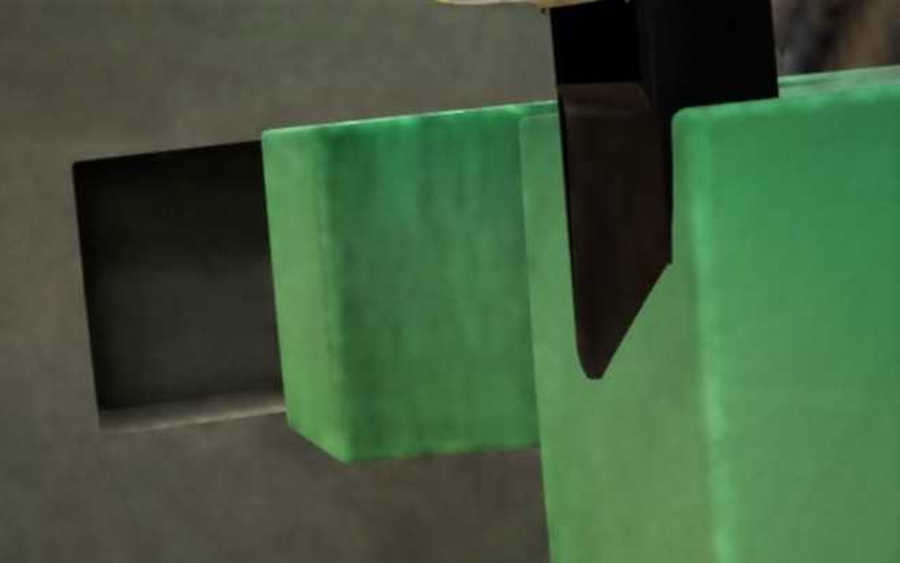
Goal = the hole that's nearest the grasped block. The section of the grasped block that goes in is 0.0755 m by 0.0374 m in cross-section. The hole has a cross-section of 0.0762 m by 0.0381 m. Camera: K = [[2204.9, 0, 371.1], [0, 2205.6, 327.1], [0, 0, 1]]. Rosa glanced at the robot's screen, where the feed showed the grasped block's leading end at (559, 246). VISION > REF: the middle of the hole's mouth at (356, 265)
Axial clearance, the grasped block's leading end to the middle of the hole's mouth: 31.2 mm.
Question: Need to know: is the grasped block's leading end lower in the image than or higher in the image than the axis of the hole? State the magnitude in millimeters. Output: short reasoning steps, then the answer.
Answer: Leading end at (559, 246), hole at (356, 265)
Gap along the axis ≈ 31.2 mm
Pushed straight in, it lands at (492, 235)
Its miss has a component of 28.4 px toward the top of the picture
Scale that way ≈ 7.1 px/mm
Offset = 28.4 / 7.1 = 4.0 mm
=> Higher, 4.0 mm
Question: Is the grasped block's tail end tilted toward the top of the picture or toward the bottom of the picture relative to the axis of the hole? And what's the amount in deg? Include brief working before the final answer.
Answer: Leading end at (559, 246)
50 mm back along its center line: (699, 265)
If it were straight, that would be at (701, 270)
The difference has a component of 4.3 px toward the top of the picture
At about 9.44 px/mm, that's 4.3 / 9.44 = 0.5 mm
Its tail end leans asin(0.5 / 50) = 1° that way, so its leading end points toward the bottom of the picture
=> Up, 1°
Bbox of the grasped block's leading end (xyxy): [255, 73, 843, 426]
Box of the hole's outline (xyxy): [67, 101, 626, 436]
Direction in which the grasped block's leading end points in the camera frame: [-0.21, -0.08, 0.97]
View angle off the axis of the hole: 13°
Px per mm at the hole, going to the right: 7.0
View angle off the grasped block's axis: 17°
